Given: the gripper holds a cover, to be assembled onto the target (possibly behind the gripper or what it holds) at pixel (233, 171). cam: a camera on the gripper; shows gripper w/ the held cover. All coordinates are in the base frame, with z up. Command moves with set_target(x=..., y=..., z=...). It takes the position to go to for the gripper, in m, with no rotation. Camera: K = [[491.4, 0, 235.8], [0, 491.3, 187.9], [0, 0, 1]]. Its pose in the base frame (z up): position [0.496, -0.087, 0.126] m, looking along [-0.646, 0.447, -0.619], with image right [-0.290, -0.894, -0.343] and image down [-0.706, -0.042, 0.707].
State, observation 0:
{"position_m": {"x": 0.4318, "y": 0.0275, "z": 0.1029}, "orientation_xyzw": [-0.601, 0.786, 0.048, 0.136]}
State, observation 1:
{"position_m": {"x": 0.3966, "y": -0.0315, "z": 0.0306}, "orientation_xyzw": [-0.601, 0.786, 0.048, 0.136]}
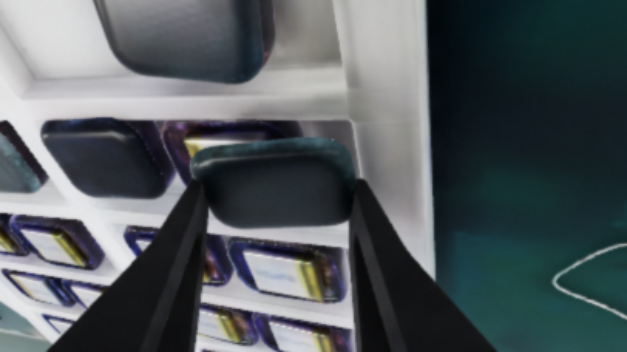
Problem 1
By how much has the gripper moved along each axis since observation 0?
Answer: {"x": -0.0352, "y": -0.0590, "z": -0.0723}
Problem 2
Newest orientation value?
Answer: [-0.601, 0.786, 0.048, 0.136]
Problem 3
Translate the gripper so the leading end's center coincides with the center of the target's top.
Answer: set_target(x=0.3938, y=-0.0134, z=0.0220)
